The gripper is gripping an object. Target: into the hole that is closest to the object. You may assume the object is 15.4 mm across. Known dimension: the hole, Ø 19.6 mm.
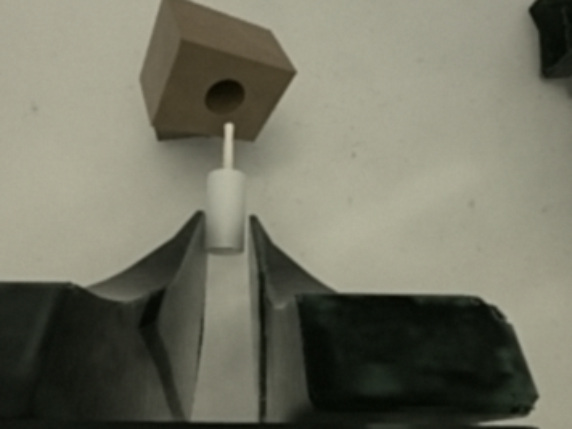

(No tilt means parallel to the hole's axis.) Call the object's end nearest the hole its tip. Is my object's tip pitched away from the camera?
No.
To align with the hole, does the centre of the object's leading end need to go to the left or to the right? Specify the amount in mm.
right, 2.9 mm
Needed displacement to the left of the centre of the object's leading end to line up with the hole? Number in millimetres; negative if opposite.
-2.9
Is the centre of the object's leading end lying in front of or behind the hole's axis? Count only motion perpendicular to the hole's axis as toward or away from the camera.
in front
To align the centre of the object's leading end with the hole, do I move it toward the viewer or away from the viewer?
away
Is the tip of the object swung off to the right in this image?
Yes.
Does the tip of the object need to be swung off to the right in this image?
No.
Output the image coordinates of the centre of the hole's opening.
(225, 97)
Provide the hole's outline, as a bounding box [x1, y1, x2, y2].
[204, 79, 245, 114]
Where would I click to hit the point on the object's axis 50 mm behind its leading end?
(225, 236)
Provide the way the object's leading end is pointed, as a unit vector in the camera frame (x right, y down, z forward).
[0.01, -0.95, 0.31]
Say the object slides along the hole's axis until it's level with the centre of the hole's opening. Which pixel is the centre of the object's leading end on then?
(216, 93)
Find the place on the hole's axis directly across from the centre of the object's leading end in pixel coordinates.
(237, 127)
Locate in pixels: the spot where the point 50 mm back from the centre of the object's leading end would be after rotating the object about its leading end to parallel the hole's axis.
(268, 217)
